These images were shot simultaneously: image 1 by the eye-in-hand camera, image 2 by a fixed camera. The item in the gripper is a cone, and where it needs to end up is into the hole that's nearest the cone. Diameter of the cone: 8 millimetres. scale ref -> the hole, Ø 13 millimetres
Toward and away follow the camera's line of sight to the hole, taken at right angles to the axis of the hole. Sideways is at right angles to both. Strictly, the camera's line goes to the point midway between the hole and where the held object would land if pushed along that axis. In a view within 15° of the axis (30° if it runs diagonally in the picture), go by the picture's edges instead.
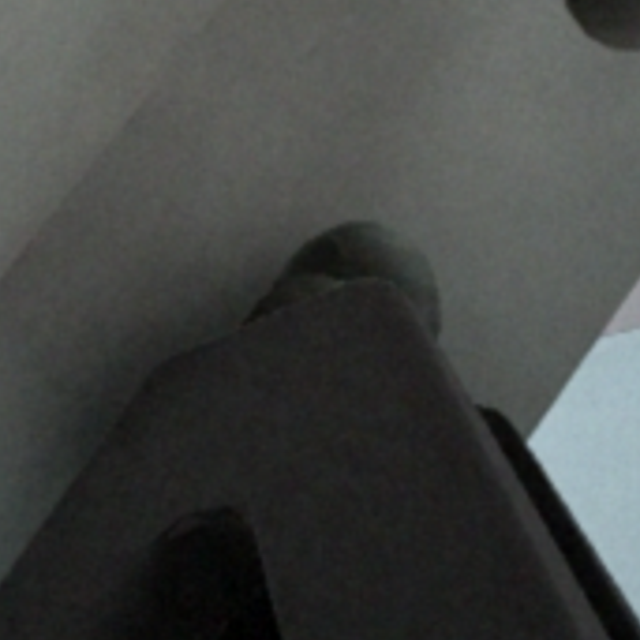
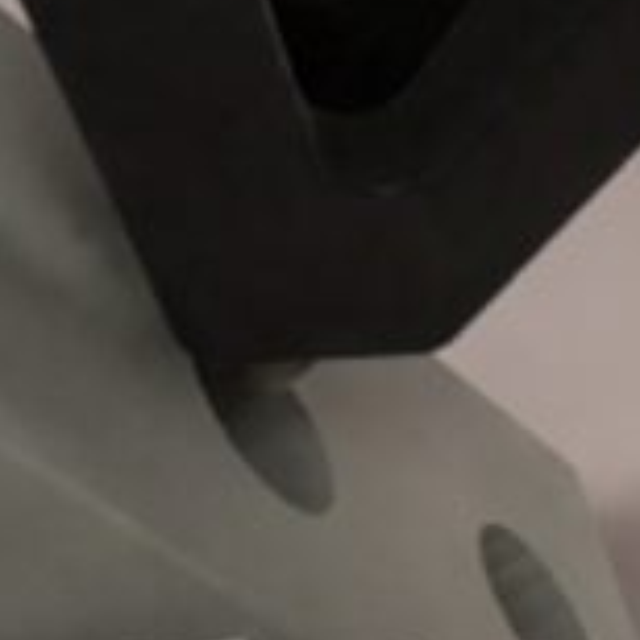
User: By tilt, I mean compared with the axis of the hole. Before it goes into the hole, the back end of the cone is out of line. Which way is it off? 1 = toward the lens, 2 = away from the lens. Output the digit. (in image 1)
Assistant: 1

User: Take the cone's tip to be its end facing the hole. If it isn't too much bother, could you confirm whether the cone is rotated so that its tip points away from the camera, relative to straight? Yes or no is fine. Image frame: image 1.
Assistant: Yes

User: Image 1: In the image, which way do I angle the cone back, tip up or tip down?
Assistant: Tip down

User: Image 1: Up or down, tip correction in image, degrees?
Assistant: Down 10°

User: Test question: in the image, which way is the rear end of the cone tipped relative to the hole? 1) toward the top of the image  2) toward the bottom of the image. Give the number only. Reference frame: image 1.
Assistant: 2

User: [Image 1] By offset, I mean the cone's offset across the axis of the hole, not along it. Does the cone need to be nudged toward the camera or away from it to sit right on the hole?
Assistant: Away from it

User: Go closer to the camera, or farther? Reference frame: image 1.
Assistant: Farther.

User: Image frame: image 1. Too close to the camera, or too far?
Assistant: Too close.

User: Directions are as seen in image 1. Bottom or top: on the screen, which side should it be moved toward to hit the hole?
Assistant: top

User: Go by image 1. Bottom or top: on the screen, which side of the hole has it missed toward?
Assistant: bottom

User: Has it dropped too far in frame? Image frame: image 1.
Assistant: Yes
